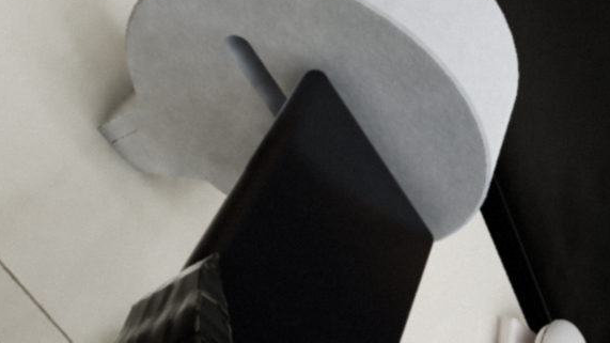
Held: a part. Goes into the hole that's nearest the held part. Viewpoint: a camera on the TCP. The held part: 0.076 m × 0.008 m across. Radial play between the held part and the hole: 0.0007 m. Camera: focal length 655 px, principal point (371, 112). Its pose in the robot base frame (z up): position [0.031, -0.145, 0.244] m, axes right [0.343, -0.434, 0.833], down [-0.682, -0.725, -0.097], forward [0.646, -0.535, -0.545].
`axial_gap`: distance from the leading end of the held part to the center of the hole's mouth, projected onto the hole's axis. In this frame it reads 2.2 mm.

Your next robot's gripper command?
Shift the part 25.5 mm left and 9.9 mm away from the camera. Then guide it straight in.
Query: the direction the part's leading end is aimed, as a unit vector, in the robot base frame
[1.00, 0.00, -0.01]
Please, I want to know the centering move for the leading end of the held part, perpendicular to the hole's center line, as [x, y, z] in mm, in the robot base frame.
[0.0, 12.0, -24.5]
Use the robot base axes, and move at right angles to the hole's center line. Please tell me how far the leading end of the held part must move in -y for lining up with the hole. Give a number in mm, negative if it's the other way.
-12.0
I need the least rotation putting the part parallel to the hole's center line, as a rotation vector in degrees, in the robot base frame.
[0, -1, 0]
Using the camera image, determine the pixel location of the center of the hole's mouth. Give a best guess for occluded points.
(297, 132)
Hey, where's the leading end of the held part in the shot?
(377, 159)
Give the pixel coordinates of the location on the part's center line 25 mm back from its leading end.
(347, 224)
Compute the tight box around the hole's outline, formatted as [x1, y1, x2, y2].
[218, 32, 364, 211]
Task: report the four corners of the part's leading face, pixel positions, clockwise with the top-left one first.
(306, 68), (324, 64), (436, 235), (419, 235)
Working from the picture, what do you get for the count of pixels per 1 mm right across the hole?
3.2
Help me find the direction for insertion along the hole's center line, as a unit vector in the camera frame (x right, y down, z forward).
[0.34, -0.68, 0.65]
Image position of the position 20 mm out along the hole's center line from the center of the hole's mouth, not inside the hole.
(269, 179)
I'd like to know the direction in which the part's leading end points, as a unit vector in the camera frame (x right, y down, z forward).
[0.33, -0.68, 0.65]
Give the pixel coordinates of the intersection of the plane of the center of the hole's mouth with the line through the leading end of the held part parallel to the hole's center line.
(379, 153)
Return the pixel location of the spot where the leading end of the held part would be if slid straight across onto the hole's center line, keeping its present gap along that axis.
(294, 137)
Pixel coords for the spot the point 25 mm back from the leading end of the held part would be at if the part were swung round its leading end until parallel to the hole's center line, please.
(346, 224)
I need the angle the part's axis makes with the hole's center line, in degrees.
1
